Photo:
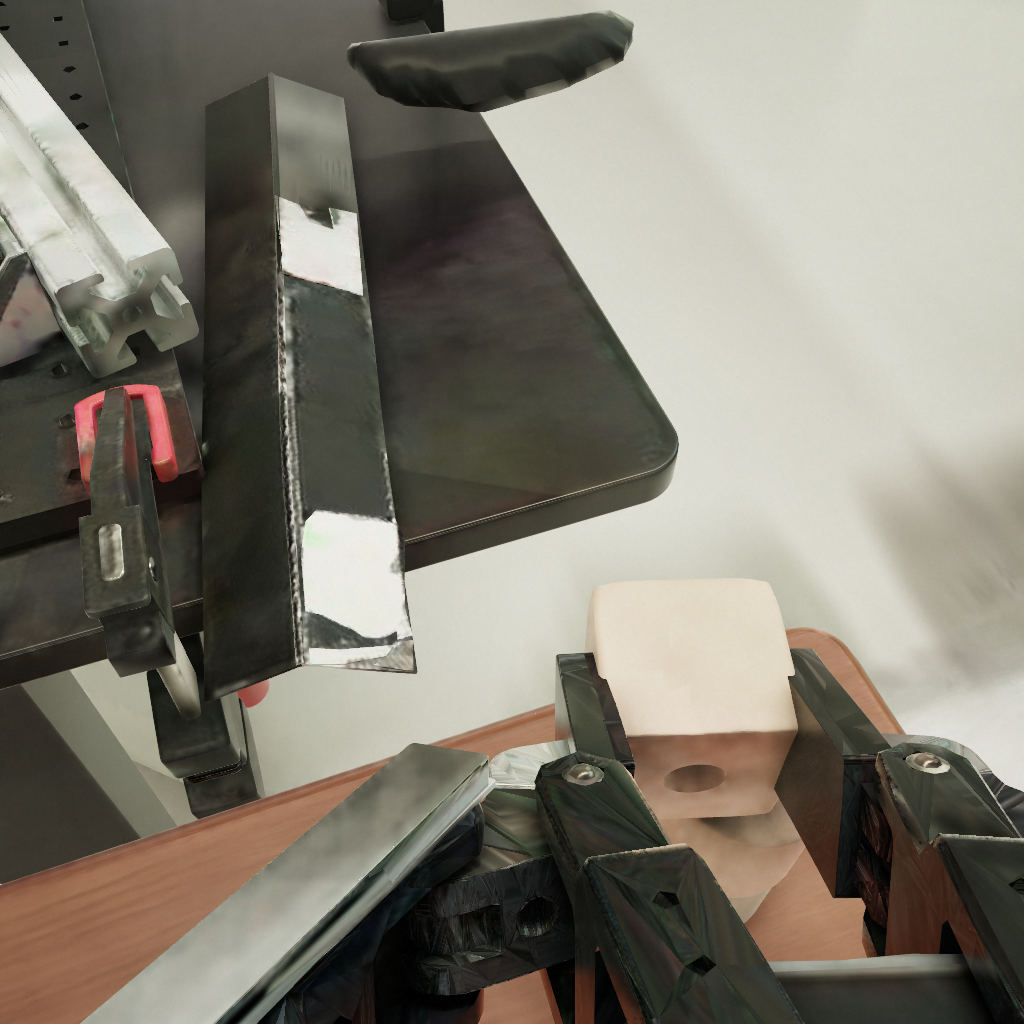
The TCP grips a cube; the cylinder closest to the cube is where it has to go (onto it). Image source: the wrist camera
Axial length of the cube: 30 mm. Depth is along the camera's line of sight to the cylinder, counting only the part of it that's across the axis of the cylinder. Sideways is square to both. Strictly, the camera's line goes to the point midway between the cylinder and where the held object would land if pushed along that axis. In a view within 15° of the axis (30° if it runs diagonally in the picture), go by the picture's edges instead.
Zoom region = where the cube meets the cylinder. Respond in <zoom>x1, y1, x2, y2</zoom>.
<zoom>460, 500, 970, 1010</zoom>
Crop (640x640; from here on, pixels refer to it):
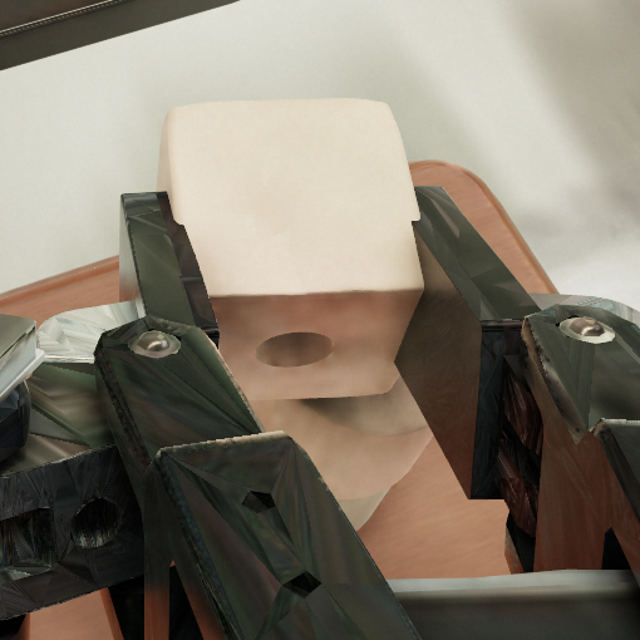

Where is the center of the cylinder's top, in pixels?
(367, 331)

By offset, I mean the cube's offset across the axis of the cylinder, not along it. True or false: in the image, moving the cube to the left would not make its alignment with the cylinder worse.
False

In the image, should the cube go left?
No

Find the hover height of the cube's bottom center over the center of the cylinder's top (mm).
2 mm

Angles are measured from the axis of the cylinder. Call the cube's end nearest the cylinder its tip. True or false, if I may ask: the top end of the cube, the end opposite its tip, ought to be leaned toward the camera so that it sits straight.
True

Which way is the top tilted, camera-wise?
Away from the camera.

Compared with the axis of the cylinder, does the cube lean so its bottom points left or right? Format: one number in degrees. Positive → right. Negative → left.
1

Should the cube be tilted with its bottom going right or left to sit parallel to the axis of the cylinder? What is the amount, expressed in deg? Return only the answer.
Left, 1°

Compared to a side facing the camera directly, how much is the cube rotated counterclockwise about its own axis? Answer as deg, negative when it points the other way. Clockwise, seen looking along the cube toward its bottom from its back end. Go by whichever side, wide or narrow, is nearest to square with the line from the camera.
20

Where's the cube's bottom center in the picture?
(266, 305)

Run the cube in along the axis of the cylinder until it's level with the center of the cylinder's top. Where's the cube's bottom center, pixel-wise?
(264, 312)

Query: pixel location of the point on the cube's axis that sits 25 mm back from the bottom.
(289, 211)

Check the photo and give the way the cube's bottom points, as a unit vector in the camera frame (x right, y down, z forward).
[0.00, 0.64, 0.76]

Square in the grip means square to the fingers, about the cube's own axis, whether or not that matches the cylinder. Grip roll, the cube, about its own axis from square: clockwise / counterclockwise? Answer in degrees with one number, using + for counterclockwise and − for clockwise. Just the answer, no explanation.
0

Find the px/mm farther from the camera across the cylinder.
6.5

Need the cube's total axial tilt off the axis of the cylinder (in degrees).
2°
